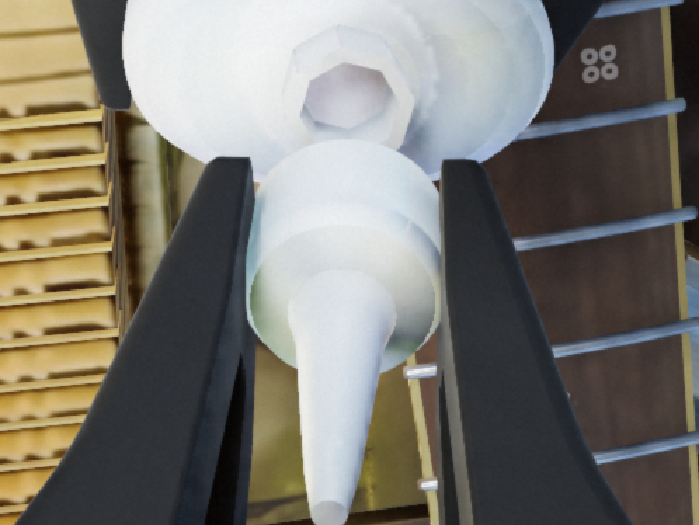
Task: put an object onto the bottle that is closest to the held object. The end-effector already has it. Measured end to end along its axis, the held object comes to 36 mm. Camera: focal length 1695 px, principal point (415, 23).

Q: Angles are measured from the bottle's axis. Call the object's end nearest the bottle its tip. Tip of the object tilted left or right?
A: Right
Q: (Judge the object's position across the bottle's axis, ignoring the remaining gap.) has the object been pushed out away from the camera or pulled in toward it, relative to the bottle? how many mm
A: pushed out away from the camera, 3.1 mm
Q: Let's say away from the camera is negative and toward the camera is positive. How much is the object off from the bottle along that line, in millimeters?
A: -3.1 mm
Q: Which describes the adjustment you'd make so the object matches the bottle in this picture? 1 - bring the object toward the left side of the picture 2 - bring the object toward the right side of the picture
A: 2
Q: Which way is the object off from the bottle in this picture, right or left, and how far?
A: Left, 2.5 mm
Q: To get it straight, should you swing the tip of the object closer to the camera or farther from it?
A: farther
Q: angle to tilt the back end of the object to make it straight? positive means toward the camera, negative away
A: +8°
